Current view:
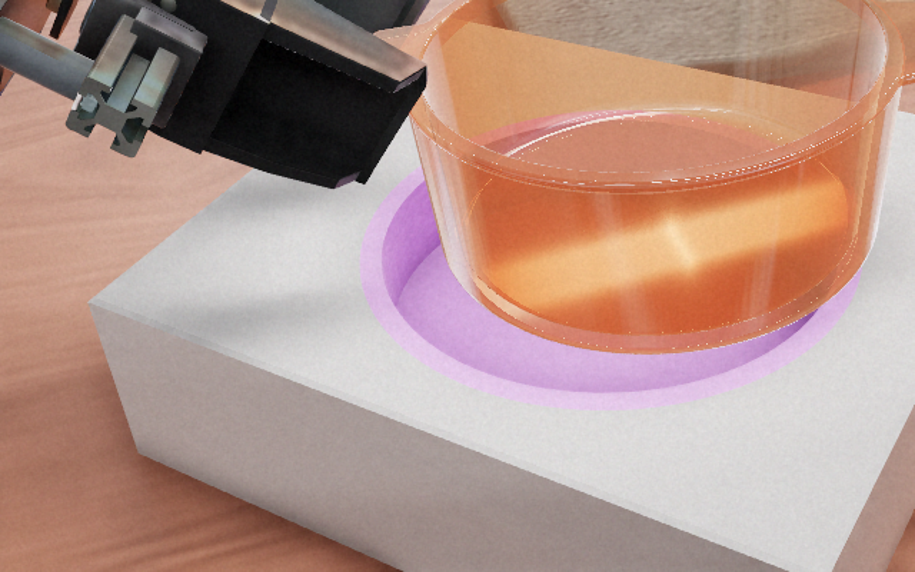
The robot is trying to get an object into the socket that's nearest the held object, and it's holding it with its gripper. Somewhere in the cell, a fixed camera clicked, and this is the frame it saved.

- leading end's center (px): (653, 221)
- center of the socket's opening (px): (605, 238)
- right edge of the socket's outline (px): (837, 235)
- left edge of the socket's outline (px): (383, 241)
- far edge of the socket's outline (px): (606, 120)
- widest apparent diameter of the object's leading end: 428 px
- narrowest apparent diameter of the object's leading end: 246 px
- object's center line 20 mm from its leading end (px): (650, 132)
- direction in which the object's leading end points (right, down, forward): [0.13, 0.79, 0.61]
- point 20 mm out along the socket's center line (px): (603, 150)
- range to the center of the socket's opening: 25.5 cm
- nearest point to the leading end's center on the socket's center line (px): (605, 231)
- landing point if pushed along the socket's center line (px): (653, 228)
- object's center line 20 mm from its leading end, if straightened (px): (654, 132)
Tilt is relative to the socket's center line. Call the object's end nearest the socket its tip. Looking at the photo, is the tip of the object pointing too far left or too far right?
It's pointing too far right.
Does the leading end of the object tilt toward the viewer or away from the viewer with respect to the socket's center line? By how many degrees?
0°
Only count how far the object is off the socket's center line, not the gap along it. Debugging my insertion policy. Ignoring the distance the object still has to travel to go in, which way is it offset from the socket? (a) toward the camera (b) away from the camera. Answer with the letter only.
b
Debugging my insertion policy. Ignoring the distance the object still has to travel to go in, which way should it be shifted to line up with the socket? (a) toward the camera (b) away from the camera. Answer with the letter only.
a
